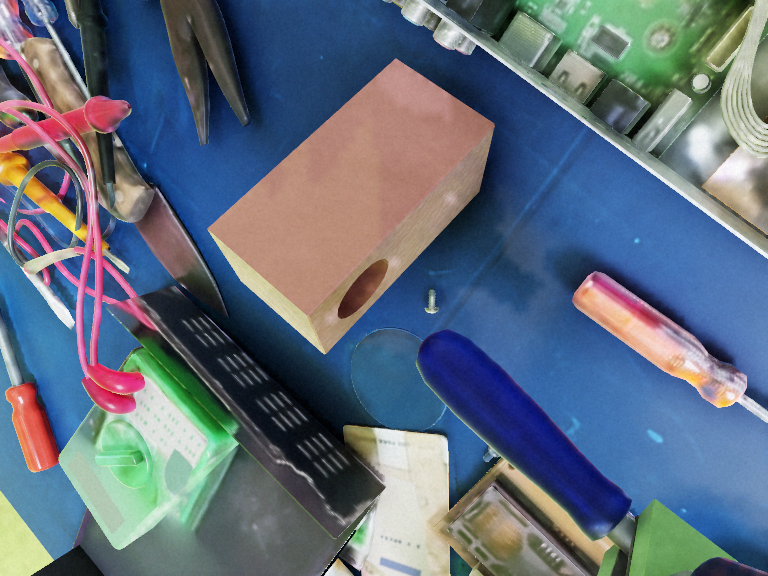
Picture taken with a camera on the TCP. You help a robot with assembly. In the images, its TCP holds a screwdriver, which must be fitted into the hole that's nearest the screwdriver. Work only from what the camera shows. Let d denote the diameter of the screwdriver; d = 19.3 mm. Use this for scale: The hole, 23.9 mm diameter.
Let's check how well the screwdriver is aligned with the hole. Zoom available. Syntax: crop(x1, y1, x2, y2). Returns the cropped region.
crop(250, 130, 690, 570)
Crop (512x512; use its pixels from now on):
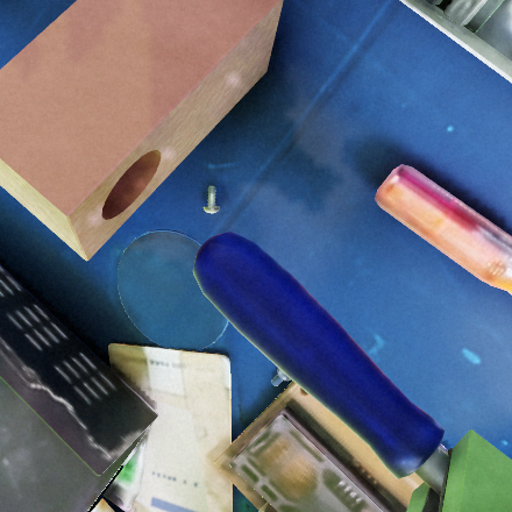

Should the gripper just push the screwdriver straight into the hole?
No. Tilt the screwdriver's tail end 5° up in the image and 7° away from the camera, pivoting on its leading end. Then slide it straight in.

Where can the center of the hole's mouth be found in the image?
(132, 185)

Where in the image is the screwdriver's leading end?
(206, 246)

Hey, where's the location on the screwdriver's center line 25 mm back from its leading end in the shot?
(276, 313)

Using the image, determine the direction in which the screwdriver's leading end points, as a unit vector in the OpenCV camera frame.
[-0.66, -0.64, 0.39]

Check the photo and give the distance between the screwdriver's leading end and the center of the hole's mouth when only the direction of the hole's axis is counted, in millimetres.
26.4 mm

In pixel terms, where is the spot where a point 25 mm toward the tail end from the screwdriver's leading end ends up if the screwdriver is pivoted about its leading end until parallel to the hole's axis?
(282, 308)

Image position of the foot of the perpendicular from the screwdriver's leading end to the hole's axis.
(206, 246)

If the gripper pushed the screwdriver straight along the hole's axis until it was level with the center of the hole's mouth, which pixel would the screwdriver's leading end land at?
(132, 185)

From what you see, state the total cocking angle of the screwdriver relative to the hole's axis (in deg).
9°
